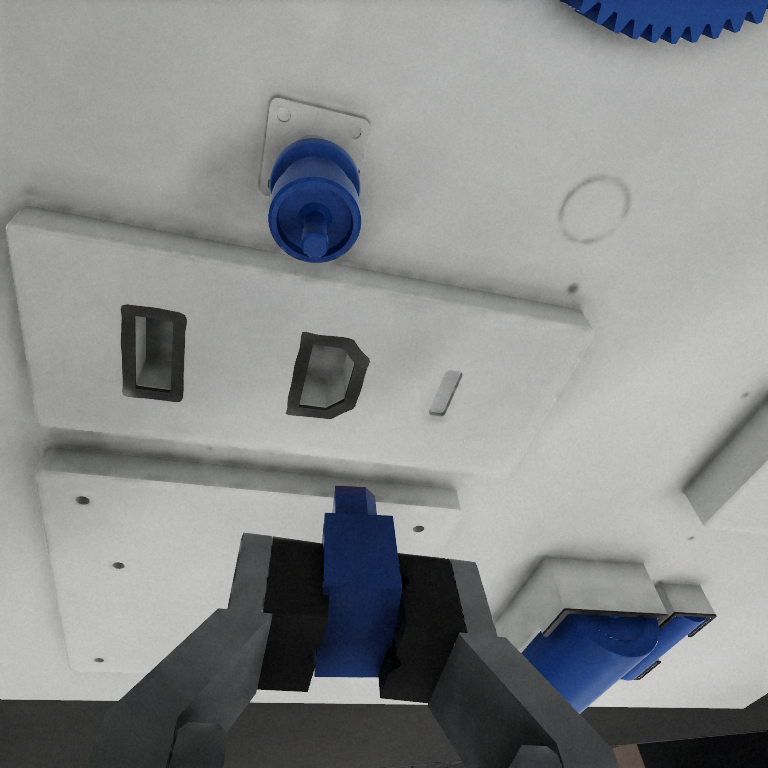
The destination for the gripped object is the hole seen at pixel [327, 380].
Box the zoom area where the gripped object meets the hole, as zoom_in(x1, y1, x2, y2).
zoom_in(140, 308, 600, 768)
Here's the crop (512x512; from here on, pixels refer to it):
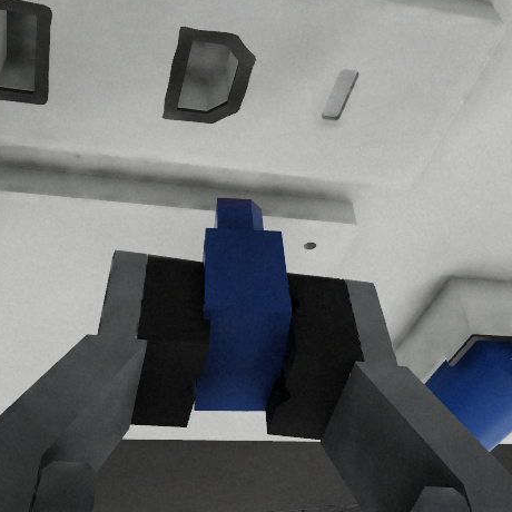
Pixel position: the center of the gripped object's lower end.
(235, 235)
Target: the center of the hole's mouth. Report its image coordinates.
(209, 80)
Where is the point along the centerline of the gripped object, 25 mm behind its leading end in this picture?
(240, 353)
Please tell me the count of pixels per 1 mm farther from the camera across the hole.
3.8
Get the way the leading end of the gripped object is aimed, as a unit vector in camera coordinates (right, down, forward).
[-0.08, -0.48, 0.87]
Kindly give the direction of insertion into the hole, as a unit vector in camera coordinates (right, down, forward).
[-0.08, -0.65, 0.75]
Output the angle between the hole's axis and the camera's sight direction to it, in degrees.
40°
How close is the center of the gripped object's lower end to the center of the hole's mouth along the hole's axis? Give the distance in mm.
29.1 mm
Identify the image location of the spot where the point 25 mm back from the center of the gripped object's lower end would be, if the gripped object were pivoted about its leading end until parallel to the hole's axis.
(242, 373)
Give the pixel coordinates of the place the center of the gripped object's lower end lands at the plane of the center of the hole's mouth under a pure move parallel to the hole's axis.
(229, 122)
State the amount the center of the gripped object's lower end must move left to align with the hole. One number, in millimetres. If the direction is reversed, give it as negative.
3.9
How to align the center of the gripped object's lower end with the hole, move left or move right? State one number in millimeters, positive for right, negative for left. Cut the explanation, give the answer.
-3.9
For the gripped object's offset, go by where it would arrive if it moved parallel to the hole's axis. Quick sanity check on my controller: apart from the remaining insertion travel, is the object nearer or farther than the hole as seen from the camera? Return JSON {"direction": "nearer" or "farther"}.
{"direction": "farther"}
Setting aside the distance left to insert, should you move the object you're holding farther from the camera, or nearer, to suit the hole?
Nearer
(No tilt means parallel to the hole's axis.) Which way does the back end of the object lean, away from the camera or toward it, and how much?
Toward the camera, 12 degrees.
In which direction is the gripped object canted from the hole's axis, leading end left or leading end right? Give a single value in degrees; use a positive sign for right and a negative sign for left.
1
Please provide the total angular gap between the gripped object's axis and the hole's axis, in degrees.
12°
